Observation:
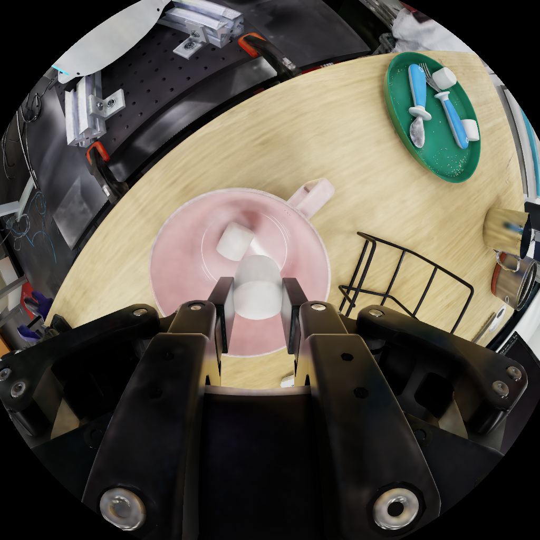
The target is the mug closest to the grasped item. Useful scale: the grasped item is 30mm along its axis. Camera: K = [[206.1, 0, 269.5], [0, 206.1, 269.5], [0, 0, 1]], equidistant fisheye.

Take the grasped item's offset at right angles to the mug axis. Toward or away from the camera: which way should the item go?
Away from the camera
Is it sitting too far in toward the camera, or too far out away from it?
Too far in toward the camera
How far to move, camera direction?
13.1 mm away from the camera.
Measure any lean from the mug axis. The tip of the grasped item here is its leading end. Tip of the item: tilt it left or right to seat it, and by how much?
Right by 2°
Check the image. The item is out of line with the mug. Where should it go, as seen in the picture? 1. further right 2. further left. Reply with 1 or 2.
2
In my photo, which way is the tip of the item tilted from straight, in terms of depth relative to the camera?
Toward the camera
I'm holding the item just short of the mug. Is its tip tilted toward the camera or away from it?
Toward the camera.
